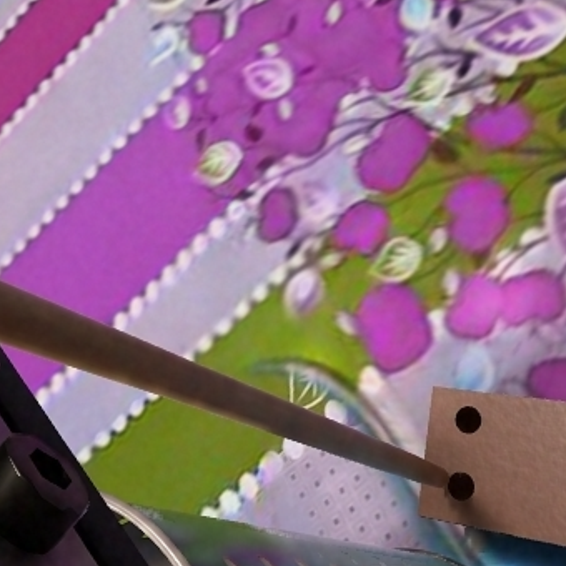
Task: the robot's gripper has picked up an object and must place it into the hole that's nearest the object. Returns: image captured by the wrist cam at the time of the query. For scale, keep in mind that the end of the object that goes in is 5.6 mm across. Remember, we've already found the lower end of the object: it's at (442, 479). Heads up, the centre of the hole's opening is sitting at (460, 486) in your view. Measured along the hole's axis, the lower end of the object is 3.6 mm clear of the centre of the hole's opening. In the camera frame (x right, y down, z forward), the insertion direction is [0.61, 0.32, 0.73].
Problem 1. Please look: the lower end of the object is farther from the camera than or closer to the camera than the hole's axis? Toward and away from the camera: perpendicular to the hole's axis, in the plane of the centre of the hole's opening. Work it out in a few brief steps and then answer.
Leading end at (442, 479), hole at (460, 486)
Gap along the axis ≈ 3.6 mm
Pushed straight in, it lands at (448, 480)
Its miss has a component of 13.1 px farther from the camera
Scale that way ≈ 3.97 px/mm
Offset = 13.1 / 3.97 = 3.3 mm
Final answer: farther
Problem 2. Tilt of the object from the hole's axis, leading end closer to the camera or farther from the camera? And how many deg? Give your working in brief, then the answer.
If it were straight, the object would be seen about 23° from end-on
It's seen about 19° from end-on
Its tail end leans 23 - 19 = 4° closer to the camera, so its leading end points farther from the camera
Final answer: farther, 4°
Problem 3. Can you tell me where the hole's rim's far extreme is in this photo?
(447, 482)
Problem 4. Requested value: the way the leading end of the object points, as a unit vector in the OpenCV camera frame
[0.54, 0.35, 0.77]
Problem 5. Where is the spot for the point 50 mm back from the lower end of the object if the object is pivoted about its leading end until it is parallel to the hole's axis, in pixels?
(345, 454)
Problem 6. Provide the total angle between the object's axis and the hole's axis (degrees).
5°
